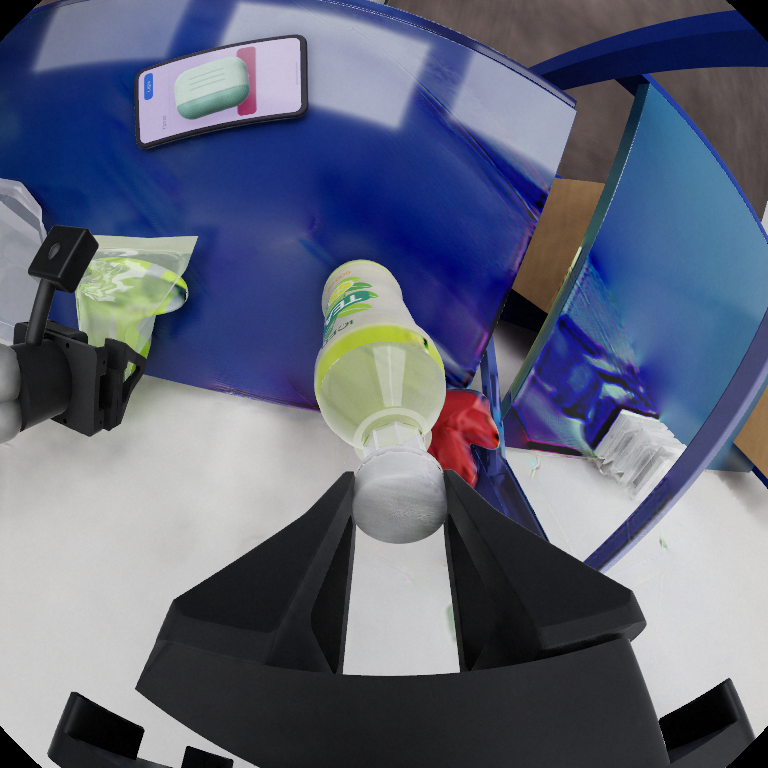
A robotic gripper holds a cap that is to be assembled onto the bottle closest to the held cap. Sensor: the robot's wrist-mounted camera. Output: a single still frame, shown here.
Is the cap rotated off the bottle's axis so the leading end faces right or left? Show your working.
Leading end at [399, 482]
10 mm back along its center line: [399, 501]
If it were straight, that would be at [404, 504]
The difference has a component of 4.3 px left
At about 3.09 px/mm, that's 4.3 / 3.09 = 1.4 mm
Its back end leans asin(1.4 / 10) = 8° that way, so its leading end points right
Answer: Right

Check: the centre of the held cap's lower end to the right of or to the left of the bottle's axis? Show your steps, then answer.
Leading end at [399, 482], bottle at [399, 466]
Gap along the axis ≈ 11.0 mm
Pushed straight on, it lands at [394, 460]
Its miss has a component of 3.2 px left
Scale that way ≈ 2.7 px/mm
Offset = 3.2 / 2.7 = 1.2 mm
Answer: Left

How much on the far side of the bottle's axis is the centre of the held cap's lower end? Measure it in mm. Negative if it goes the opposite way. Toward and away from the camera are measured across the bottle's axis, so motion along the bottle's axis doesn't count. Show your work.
Leading end at [399, 482], bottle at [399, 466]
Gap along the axis ≈ 11.0 mm
Pushed straight on, it lands at [394, 460]
Its miss has a component of 6.6 px to the near side
Scale that way ≈ 1.86 px/mm
Offset = 6.6 / 1.86 = 3.5 mm
Answer: -3.5

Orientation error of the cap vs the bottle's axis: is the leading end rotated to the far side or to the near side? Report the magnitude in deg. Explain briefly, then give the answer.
If it were straight, the cap would be seen about 49° from end-on
It's seen about 38° from end-on
Its back end leans 49 - 38 = 11° to the near side, so its leading end points to the far side
Answer: Far side, 11°

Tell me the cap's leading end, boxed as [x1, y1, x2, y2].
[355, 445, 444, 514]

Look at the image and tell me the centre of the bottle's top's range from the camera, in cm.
13.4 cm

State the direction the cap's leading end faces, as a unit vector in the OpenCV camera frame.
[0.03, -0.38, 0.92]

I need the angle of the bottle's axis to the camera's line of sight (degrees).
47°
